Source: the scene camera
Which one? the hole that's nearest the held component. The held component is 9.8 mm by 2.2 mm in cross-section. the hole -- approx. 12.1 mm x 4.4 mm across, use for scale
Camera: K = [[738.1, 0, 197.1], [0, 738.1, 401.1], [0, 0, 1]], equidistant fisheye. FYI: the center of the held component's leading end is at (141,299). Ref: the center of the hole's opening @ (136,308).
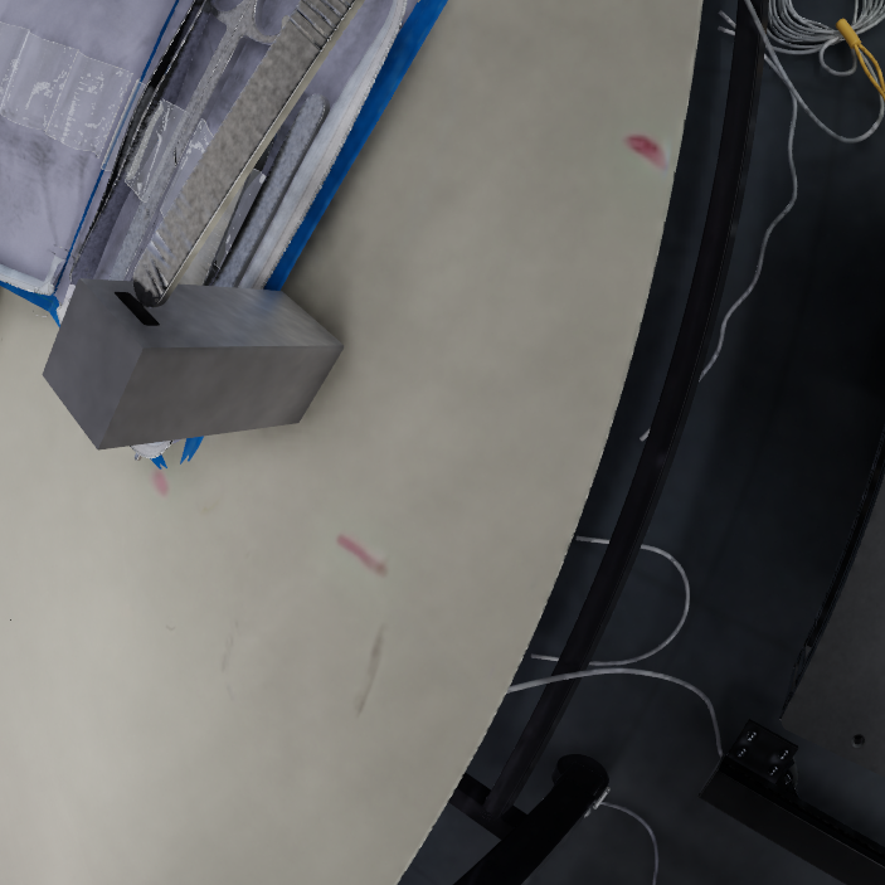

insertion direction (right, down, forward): [-0.40, 0.78, 0.48]
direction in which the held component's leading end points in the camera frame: [-0.45, 0.57, 0.69]
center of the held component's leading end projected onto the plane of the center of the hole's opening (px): (137,308)
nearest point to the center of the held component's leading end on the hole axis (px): (140,298)
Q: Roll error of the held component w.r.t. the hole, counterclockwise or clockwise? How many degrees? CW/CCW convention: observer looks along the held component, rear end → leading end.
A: counterclockwise, 3°
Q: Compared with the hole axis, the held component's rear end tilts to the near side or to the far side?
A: near side
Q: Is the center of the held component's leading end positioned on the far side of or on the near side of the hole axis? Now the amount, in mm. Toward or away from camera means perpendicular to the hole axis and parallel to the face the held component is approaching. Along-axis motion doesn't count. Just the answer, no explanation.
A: 0 mm
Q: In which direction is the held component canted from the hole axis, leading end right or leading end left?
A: left
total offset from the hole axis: 0 mm
